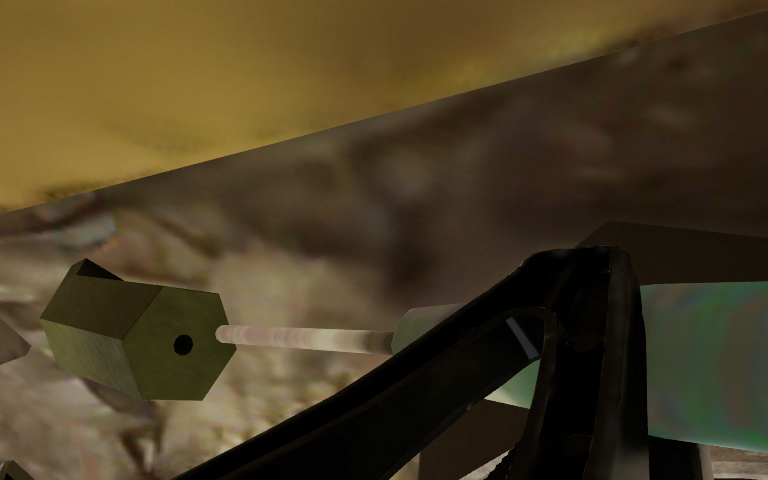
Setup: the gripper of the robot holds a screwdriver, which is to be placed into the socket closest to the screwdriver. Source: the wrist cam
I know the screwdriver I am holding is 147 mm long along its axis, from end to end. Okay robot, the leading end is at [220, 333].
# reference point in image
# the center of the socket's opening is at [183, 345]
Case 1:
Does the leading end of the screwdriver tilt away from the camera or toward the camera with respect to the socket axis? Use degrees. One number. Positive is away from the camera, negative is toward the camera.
2
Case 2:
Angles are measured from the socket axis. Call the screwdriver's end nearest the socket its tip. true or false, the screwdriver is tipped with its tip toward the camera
false
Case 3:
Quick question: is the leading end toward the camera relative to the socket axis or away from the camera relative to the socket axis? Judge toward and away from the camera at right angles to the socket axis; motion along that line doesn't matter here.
Away
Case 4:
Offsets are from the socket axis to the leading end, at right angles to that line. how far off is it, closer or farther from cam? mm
farther, 3.2 mm
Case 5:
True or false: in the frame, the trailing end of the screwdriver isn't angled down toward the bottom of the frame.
True
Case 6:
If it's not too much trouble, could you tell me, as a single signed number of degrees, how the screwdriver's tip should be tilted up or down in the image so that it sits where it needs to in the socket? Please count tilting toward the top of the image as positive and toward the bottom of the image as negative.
+4°
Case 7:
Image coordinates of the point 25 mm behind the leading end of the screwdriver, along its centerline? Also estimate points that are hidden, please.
[284, 337]
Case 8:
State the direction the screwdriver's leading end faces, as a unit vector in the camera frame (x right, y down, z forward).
[-0.68, 0.07, 0.73]
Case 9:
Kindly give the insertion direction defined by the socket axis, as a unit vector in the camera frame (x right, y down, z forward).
[-0.70, -0.01, 0.72]
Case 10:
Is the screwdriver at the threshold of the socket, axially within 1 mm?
No
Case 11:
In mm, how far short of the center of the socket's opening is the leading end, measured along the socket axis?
8.6 mm
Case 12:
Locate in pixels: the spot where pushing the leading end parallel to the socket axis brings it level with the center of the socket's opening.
[200, 329]
